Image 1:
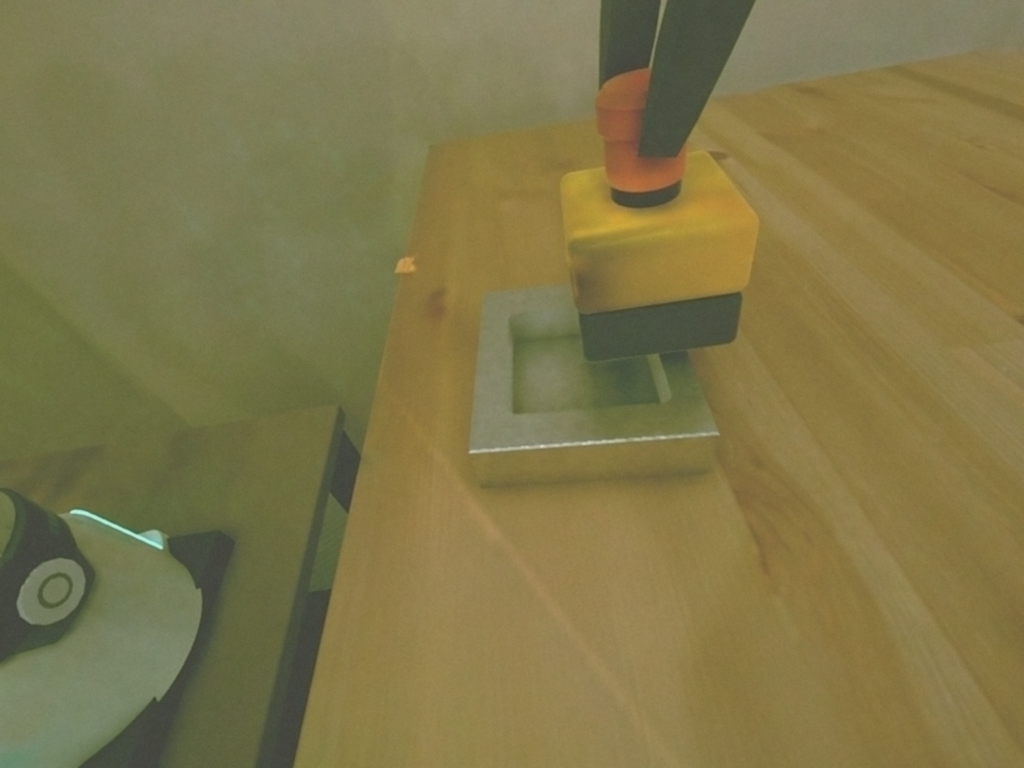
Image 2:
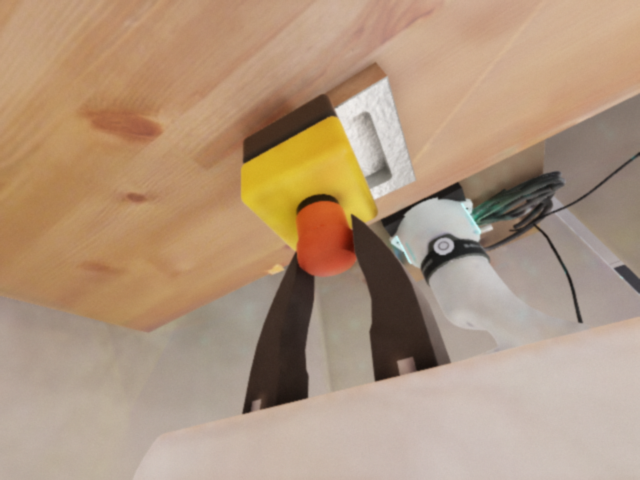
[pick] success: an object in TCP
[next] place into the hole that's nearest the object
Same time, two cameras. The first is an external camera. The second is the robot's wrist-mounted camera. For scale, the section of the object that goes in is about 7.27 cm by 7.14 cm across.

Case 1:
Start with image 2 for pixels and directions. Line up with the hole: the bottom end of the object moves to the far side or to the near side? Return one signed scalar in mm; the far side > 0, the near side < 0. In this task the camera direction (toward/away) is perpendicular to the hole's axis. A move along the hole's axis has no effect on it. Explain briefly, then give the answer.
Image 2: leading end at (304, 151), hole at (342, 168)
Image 1: leading end at (646, 312), hole at (580, 352)
Let g be the gap along the axis, d the offset away from image 2's camera, and s the offset to the right in image 2
s ≈ -27.8 mm
In image 2 it looks -23.4 mm out along the axis: 0.6 g + 0.8 d + 0.07 s = -23.4
In image 1 it looks 35.7 mm across the axis (right is positive): -0.99 d - 0.17 s = 35.7
Solving: g = 6.0 mm, d = -31.3 mm
Final answer: 31.3

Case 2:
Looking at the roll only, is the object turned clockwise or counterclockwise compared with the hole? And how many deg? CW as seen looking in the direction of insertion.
clockwise, 1°

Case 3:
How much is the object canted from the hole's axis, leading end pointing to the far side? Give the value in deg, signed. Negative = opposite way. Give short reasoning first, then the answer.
If it were straight, the object would be seen about 31° from end-on
It's seen about 36° from end-on
Its rear end leans 36 - 31 = 5° to the far side, so its leading end points to the near side
Final answer: -5
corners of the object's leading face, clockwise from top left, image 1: (576, 287), (697, 266), (737, 344), (586, 365)
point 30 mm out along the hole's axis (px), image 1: (578, 305)
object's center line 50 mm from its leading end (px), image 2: (312, 194)
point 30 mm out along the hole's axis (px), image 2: (349, 189)
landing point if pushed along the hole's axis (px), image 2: (303, 147)
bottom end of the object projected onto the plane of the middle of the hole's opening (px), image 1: (645, 321)

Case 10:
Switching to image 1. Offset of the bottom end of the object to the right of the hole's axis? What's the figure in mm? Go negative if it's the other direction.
33.4

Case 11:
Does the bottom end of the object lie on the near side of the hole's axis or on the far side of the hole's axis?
far side
